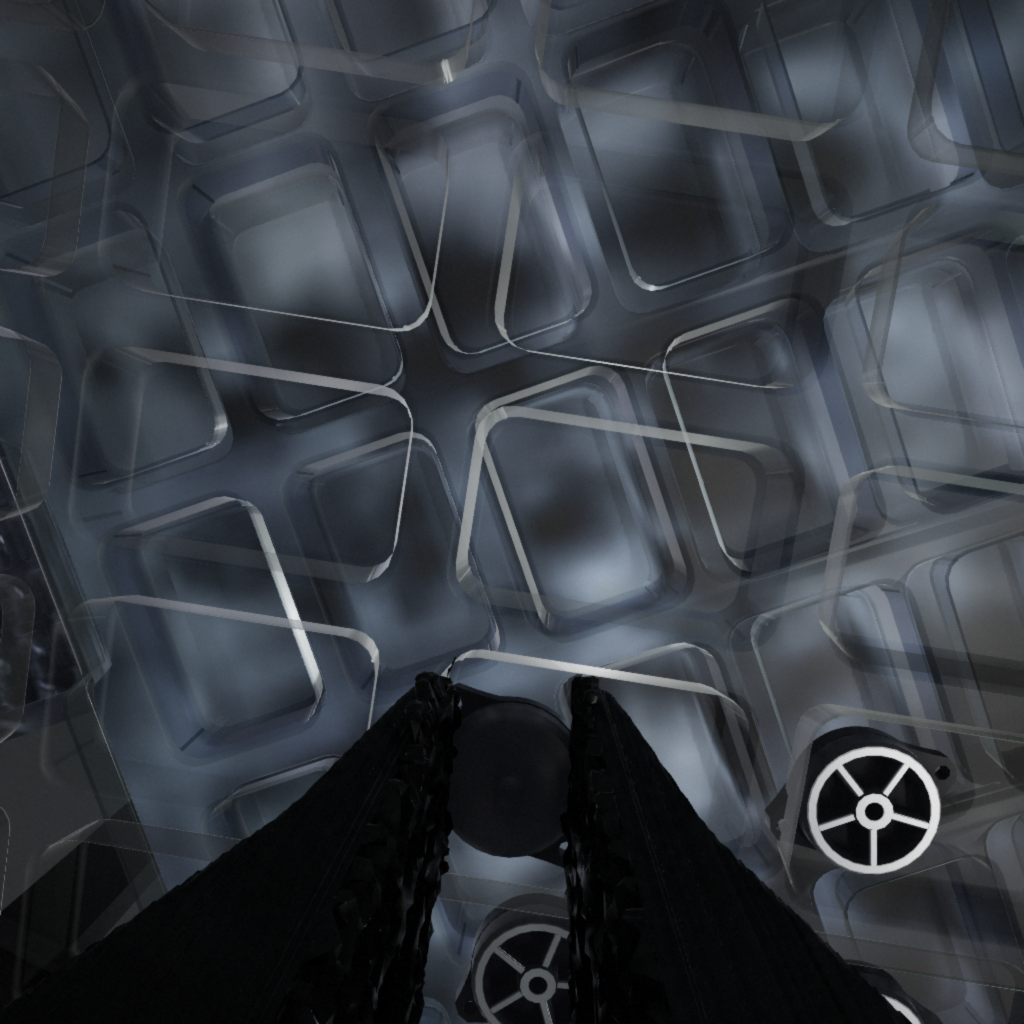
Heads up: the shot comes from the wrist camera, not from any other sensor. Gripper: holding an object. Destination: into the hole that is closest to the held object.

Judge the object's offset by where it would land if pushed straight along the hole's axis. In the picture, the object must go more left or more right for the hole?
More right
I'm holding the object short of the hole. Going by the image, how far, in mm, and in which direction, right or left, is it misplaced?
9.4 mm, left
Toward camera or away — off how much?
1.8 mm toward the camera.
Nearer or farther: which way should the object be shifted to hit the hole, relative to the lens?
Farther
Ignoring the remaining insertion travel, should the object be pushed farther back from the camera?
Yes.
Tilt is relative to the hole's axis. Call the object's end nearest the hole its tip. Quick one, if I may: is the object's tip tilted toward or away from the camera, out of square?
Away
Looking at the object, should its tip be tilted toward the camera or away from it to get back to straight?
toward
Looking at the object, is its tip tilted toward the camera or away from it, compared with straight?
away
